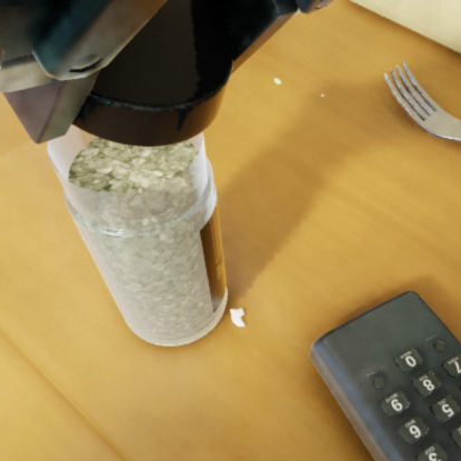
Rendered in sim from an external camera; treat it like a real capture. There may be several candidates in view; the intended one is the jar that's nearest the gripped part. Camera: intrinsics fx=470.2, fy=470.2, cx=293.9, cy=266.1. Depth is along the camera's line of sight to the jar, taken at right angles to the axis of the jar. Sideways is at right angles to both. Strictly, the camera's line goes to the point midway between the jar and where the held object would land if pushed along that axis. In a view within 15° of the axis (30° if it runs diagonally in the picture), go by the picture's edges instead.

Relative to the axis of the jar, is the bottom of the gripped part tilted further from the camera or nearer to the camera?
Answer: Further
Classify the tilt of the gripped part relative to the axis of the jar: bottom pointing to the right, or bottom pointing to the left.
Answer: Left
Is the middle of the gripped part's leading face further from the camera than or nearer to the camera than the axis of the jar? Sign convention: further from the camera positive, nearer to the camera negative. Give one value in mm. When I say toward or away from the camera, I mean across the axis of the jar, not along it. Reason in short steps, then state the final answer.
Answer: Bottom at (133, 73), jar at (136, 169)
Gap along the axis ≈ 25.6 mm
Pushed straight on, it lands at (152, 151)
Its miss has a component of 14.6 px further from the camera
Scale that way ≈ 2.44 px/mm
Offset = 14.6 / 2.44 = 6.0 mm
Answer: +6.0
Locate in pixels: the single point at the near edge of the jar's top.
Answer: (149, 218)
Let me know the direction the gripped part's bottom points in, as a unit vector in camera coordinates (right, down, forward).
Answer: [-0.35, 0.42, 0.83]
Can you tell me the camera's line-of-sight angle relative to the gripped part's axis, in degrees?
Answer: 46°
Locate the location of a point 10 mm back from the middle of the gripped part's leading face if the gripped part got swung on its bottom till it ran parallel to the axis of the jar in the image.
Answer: (123, 34)
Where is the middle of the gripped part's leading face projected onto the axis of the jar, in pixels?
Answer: (113, 91)
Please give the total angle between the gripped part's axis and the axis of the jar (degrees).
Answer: 19°
